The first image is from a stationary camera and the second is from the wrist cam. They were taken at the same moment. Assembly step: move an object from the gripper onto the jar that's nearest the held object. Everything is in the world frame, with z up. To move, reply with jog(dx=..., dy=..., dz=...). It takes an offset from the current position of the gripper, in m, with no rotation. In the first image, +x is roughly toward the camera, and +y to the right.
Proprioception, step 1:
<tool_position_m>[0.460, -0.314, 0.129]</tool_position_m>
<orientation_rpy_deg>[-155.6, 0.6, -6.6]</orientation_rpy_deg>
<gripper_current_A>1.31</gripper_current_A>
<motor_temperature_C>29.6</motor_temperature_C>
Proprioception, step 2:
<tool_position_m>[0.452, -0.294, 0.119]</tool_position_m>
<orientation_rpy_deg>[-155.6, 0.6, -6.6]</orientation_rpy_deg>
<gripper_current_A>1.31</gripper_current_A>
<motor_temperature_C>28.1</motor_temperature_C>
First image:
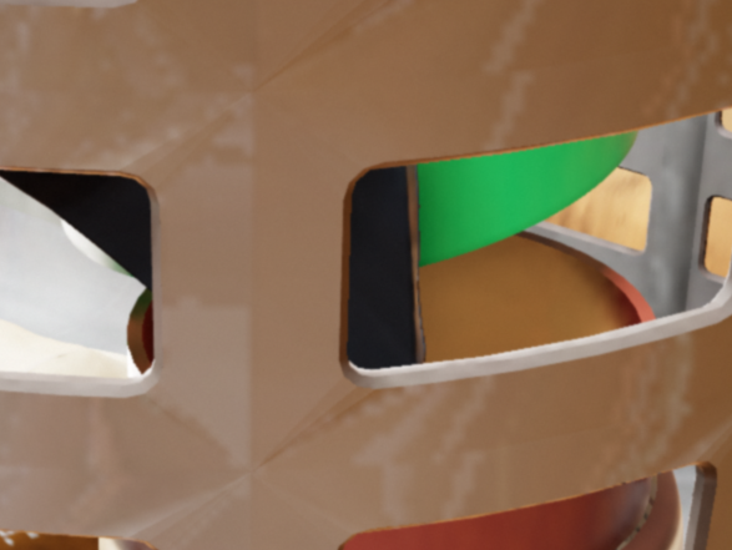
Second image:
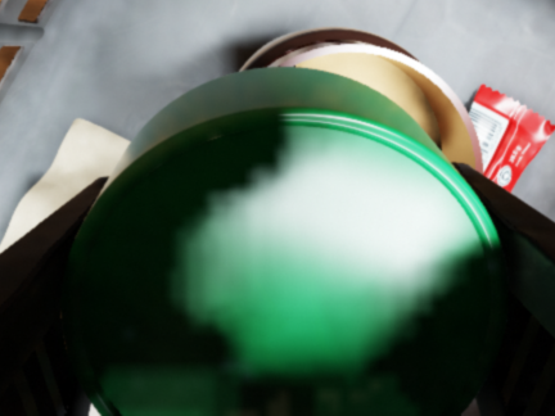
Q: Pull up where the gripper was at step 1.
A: [0.460, -0.314, 0.129]
